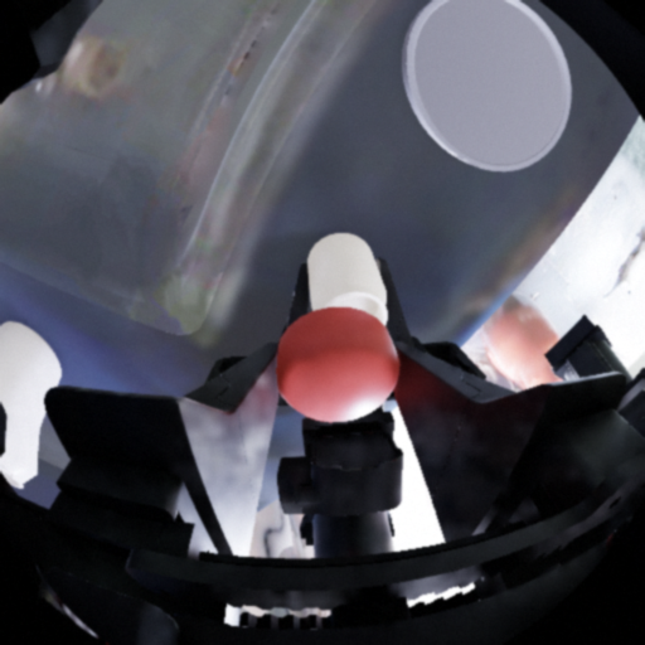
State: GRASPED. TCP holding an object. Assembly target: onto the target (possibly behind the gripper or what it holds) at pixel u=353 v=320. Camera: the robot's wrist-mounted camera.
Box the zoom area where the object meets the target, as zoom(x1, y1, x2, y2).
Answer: zoom(210, 200, 470, 460)
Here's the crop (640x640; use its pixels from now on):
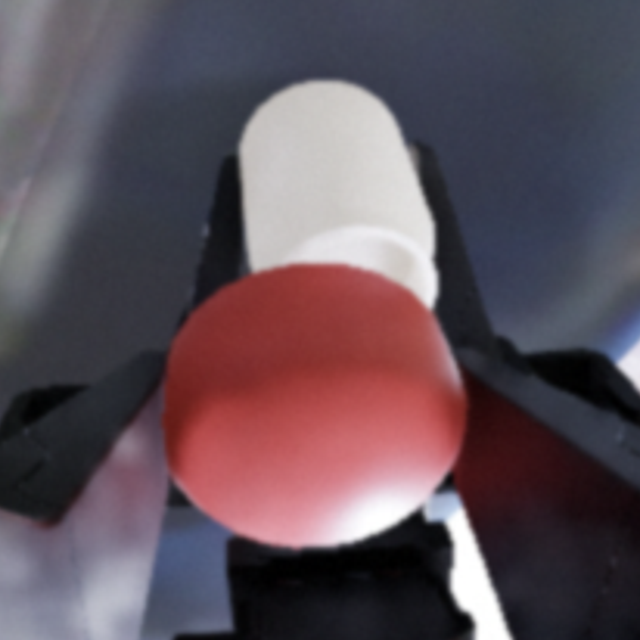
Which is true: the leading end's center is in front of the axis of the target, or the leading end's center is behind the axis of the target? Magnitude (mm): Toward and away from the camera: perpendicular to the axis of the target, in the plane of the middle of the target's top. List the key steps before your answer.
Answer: Leading end at [308, 383], target at [353, 297]
Gap along the axis ≈ 36.6 mm
Pushed straight on, it lands at [289, 237]
Its miss has a component of 70.0 px toward the viewer
Scale that way ≈ 4.13 px/mm
Offset = 70.0 / 4.13 = 16.9 mm
=> In front, 16.9 mm
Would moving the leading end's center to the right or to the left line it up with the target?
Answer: Right
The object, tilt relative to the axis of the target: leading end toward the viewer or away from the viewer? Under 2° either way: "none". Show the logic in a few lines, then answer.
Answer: If it were straight, the object would be seen about 47° from end-on
It's seen about 41° from end-on
Its back end leans 47 - 41 = 6° toward the viewer, so its leading end points away from the viewer
=> Away
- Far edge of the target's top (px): [362, 357]
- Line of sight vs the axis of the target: 41°
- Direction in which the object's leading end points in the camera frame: [-0.06, -0.57, 0.82]
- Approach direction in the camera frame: [-0.06, -0.65, 0.76]
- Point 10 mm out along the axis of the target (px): [360, 331]
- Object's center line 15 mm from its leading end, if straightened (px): [318, 465]
